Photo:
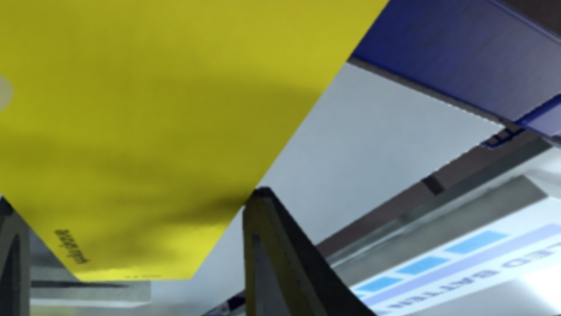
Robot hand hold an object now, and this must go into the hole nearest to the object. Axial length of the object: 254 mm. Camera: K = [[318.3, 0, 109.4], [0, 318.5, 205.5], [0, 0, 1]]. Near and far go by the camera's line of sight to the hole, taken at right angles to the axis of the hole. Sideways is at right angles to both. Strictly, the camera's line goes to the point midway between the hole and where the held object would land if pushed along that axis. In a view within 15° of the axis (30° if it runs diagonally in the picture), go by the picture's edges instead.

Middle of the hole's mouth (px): (84, 283)
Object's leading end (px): (135, 280)
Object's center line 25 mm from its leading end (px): (135, 271)
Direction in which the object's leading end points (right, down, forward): [0.08, 0.41, 0.91]
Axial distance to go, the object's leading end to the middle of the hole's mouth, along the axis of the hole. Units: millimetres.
Unclear at this size: about 15 to 40 mm. A closer look would help.
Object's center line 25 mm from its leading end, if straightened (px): (151, 273)
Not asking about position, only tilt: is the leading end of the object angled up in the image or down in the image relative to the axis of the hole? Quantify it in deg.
Down, 12°
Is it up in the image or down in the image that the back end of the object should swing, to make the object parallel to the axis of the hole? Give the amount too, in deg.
Down, 12°
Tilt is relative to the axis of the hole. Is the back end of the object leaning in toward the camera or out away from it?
toward
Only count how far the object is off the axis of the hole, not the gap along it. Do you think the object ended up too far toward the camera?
No
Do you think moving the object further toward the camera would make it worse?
No
